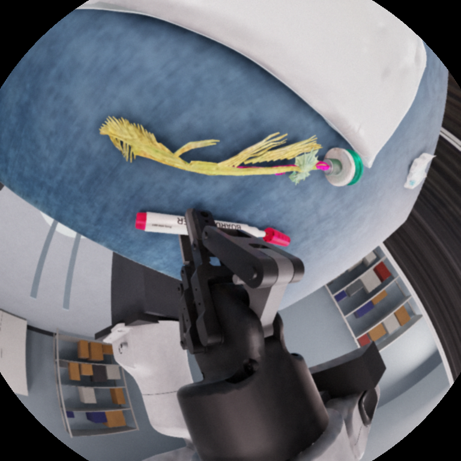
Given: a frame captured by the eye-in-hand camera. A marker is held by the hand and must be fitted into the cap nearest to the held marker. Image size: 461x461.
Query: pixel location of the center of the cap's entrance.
[268, 234]
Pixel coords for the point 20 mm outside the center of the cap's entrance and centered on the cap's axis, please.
[256, 230]
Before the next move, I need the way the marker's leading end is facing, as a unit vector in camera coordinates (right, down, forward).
[0.85, 0.09, 0.51]
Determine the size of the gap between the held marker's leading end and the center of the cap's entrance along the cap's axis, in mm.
0 mm
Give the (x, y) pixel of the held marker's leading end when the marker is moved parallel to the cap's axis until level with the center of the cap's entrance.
[268, 234]
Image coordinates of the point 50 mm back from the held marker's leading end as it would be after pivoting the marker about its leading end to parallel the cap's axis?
[236, 223]
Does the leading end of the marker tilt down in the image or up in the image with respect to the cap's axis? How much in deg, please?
Up, 10.1°
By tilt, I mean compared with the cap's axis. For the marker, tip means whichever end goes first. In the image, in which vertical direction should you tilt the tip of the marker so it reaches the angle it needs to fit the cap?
Down
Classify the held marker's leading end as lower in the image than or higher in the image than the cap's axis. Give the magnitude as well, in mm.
0 mm
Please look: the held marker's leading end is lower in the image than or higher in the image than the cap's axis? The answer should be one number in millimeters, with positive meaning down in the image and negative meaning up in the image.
0
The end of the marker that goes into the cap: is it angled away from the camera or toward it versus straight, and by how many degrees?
Toward the camera, 7.4°
